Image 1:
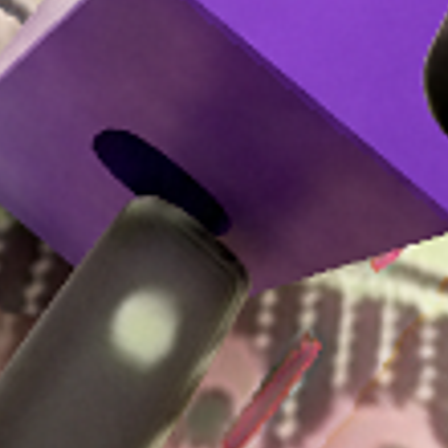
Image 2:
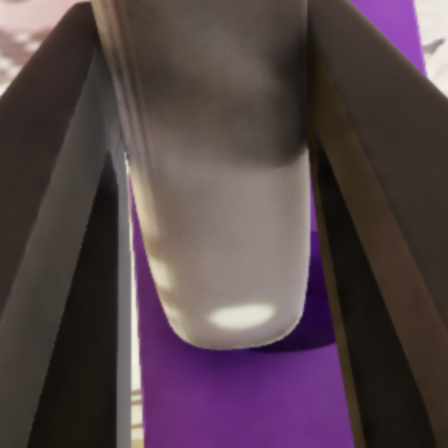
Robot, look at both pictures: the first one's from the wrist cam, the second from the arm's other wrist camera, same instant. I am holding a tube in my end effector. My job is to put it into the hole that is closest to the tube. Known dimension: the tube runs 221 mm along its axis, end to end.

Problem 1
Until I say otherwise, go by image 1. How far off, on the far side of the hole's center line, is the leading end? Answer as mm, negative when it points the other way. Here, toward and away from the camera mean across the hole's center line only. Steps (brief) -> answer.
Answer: Image 1: leading end at (192, 239), hole at (160, 184)
Image 2: leading end at (234, 296), hole at (285, 290)
Let g be the gap along the axis, d the offset away from image 1's camera, and s the offset to the right in image 1
s ≈ 7.1 mm
In image 1 it looks 3.0 mm out along the axis: 0.94 g + 0.35 d - 0.01 s = 3.0
In image 2 it looks -0.7 mm out along the axis: 0.34 g + 0.9 d - 0.26 s = -0.7
Solving: g = 3.3 mm, d = 0.0 mm
=> 0.0
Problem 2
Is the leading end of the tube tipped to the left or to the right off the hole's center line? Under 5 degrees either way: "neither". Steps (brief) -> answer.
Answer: Leading end at (192, 239)
20 mm back along its center line: (100, 381)
If it were straight, that would be at (101, 381)
The difference has a component of 1.3 px to the left
At about 8.7 px/mm, that's 1.3 / 8.7 = 0.1 mm
Its rear end leans asin(0.1 / 20) = 0° that way
=> neither
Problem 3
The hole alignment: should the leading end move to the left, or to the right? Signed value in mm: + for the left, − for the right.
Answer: 7.1
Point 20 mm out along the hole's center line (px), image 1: (68, 321)
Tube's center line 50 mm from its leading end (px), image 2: (214, 117)
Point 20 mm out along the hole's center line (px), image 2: (284, 234)
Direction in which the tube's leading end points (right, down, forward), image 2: [0.04, 0.45, 0.89]
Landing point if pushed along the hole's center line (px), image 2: (235, 304)
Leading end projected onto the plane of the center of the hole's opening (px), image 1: (205, 217)
